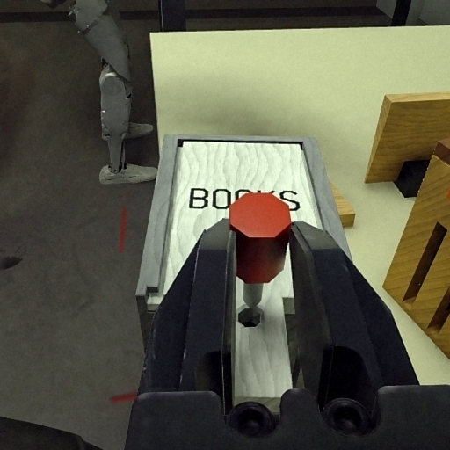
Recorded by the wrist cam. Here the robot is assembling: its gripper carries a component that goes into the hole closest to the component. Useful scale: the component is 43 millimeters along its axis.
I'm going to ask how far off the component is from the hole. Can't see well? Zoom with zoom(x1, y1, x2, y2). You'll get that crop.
zoom(180, 210, 330, 360)
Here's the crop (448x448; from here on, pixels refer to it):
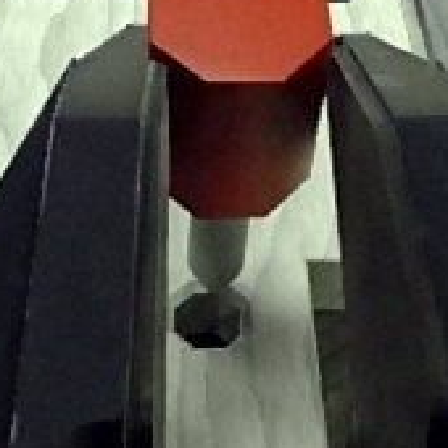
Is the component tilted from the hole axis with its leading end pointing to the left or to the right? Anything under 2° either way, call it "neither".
neither
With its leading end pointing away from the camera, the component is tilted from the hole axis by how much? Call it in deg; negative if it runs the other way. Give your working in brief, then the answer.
If it were straight, the component would be seen about 39° from end-on
It's seen about 31° from end-on
Its back end leans 39 - 31 = 8° nearer to the camera, so its leading end points further from the camera
=> 8
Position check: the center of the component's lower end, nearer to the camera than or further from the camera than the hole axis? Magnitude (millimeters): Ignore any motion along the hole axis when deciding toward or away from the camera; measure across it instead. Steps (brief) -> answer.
Leading end at [213, 279], hole at [208, 315]
Gap along the axis ≈ 1.8 mm
Pushed straight in, it lands at [212, 290]
Its miss has a component of 25.3 px further from the camera
Scale that way ≈ 7.51 px/mm
Offset = 25.3 / 7.51 = 3.4 mm
=> Further, 3.4 mm
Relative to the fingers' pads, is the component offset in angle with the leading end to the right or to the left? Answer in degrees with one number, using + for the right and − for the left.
-3
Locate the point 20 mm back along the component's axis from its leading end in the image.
[224, 171]
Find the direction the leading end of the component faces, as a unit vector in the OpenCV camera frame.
[-0.01, 0.65, 0.76]
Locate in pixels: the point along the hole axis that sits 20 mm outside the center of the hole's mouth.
[221, 185]
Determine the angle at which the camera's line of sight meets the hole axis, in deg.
38°
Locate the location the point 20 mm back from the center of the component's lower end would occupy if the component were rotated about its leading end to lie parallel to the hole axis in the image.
[227, 147]
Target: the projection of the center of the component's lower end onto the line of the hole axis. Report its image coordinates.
[209, 304]
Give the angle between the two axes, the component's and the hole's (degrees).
8°
